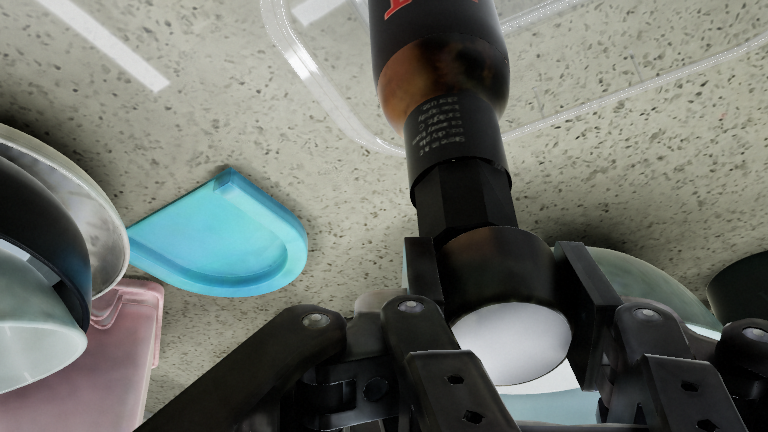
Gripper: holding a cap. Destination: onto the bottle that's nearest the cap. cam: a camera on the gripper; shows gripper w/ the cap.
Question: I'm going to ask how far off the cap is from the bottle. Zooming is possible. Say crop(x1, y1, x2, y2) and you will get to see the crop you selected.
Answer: crop(330, 202, 560, 432)
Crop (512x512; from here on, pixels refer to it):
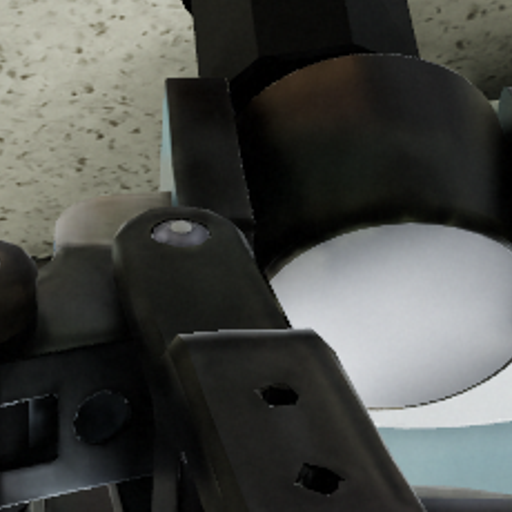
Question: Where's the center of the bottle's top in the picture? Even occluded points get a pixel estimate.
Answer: x=314, y=114
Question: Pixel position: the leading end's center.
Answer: x=360, y=158
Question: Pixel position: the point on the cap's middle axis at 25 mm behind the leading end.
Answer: x=390, y=324
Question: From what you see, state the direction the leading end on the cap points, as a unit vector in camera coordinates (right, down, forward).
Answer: [0.00, -0.64, 0.77]
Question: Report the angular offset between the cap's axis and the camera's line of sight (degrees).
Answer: 45 degrees
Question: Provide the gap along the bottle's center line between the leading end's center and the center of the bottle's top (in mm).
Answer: 5.8 mm
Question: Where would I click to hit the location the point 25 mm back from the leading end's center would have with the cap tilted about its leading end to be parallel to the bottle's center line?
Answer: x=395, y=351
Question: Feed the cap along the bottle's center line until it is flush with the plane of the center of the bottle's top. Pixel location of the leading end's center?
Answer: x=353, y=118
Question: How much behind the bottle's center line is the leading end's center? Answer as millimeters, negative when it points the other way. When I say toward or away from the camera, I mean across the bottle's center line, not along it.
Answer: 2.3
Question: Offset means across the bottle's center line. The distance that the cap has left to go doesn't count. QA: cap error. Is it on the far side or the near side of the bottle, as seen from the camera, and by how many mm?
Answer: Far side, 2.3 mm
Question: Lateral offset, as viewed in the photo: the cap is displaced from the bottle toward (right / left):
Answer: Right
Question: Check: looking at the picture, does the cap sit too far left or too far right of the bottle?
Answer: Too far right
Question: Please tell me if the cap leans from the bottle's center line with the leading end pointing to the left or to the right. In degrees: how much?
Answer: 0 degrees
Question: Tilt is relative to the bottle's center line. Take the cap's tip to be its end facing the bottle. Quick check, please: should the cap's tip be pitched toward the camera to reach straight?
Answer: Yes
